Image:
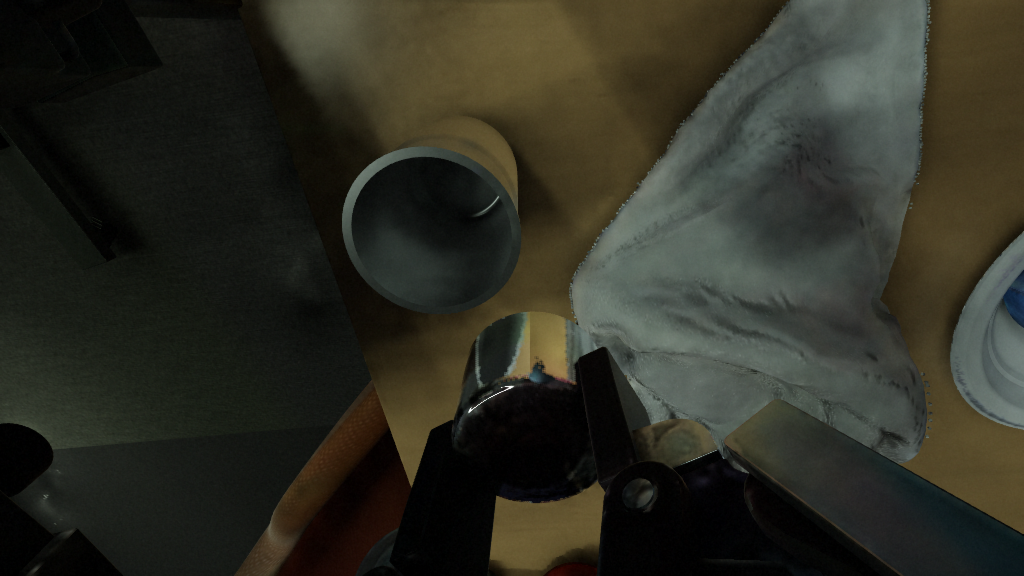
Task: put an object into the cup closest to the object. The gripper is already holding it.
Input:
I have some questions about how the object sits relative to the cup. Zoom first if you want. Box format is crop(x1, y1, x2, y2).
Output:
crop(250, 26, 800, 576)
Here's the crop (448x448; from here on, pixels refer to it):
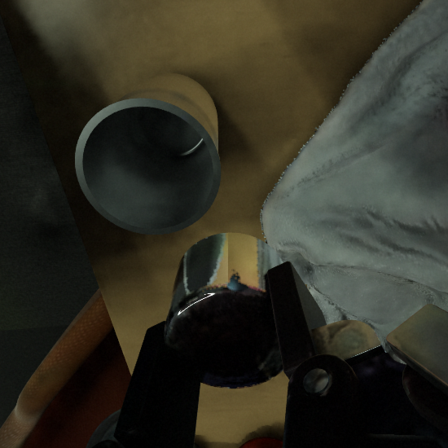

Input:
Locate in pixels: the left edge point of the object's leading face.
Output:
(177, 269)

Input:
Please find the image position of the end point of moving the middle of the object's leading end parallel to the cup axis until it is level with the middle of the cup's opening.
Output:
(229, 227)

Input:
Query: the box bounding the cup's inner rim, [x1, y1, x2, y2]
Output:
[83, 107, 212, 227]

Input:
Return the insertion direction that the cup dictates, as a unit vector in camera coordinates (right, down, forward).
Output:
[0.02, -0.48, 0.88]

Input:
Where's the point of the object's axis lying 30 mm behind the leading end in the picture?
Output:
(229, 344)

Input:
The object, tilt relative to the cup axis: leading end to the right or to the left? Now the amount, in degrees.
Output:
Right, 2.2 deg

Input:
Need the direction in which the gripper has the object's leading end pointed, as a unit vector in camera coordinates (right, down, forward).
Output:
[0.05, -0.43, 0.90]

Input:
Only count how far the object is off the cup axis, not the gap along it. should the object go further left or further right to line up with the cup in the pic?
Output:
further left

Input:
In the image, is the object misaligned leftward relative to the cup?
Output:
No

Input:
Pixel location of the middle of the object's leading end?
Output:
(231, 279)

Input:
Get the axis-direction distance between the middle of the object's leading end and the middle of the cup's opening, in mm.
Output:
35 mm

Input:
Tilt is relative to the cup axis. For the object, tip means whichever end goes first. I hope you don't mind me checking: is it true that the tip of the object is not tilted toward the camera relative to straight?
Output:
Yes

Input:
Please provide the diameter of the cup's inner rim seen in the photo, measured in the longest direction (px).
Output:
133 px

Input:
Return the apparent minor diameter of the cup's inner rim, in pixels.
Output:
118 px

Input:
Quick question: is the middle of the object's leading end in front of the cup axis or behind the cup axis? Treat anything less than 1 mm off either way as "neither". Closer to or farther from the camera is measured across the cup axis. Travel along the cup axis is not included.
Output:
Behind

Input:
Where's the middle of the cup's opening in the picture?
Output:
(148, 172)
